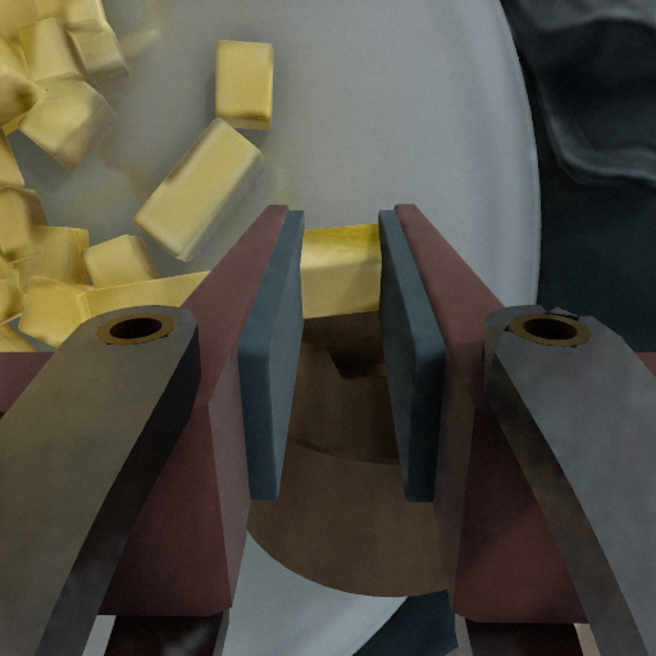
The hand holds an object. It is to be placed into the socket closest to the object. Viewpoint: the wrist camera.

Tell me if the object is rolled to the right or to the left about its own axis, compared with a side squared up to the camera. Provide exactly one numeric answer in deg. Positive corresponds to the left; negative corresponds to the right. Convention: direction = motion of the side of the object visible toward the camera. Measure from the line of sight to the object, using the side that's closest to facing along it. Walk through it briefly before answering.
Across its leading end, its midline runs from (286, 301) to (384, 290)
Square to the camera, that would run from (286, 293) to (386, 297)
So it's rolled about 15° to the right
Final answer: -15

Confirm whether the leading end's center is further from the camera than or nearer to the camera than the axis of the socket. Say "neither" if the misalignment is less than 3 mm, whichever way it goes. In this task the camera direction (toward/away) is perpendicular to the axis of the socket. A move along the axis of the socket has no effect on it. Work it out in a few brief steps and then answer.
Leading end at (336, 295), socket at (384, 353)
Gap along the axis ≈ 9.8 mm
Pushed straight in, it lands at (334, 339)
Its miss has a component of 11.7 px further from the camera
Scale that way ≈ 2.48 px/mm
Offset = 11.7 / 2.48 = 4.7 mm
Final answer: further

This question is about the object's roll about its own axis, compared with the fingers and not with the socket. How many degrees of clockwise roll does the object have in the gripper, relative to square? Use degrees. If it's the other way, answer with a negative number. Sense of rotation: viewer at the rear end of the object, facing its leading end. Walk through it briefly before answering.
Across its leading end, its midline runs from (286, 301) to (384, 290)
Square in the fingers, that would run from (286, 294) to (386, 297)
So it's rolled about 13° anticlockwise
Final answer: -13

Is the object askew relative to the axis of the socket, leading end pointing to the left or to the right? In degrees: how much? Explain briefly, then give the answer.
Leading end at (336, 295)
10 mm back along its center line: (338, 252)
If it were straight, that would be at (337, 247)
The difference has a component of 1.2 px to the right
At about 5.36 px/mm, that's 1.2 / 5.36 = 0.2 mm
Its rear end leans asin(0.2 / 10) = 1° that way, so its leading end points to the left
Final answer: 1° left

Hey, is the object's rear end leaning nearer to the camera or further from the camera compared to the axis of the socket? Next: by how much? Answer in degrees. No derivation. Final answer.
12° nearer
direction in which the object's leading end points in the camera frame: [-0.03, 0.77, 0.64]
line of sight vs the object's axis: 53°
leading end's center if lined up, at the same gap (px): (387, 308)
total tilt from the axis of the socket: 12°
